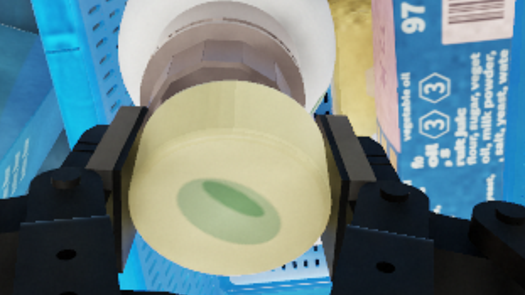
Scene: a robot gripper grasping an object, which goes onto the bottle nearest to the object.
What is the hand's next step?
Tilt the object's tail end 11 degrees closer to the camera, pivoting on its leading end. Shift the object 3 mm left. Then guide it straight on.
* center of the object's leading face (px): (232, 153)
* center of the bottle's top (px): (220, 129)
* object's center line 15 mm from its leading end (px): (230, 202)
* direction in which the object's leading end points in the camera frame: [0.01, -0.58, 0.82]
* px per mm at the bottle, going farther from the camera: 3.8
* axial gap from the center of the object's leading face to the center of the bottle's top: 9 mm
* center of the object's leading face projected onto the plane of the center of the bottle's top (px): (233, 134)
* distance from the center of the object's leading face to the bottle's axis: 3 mm
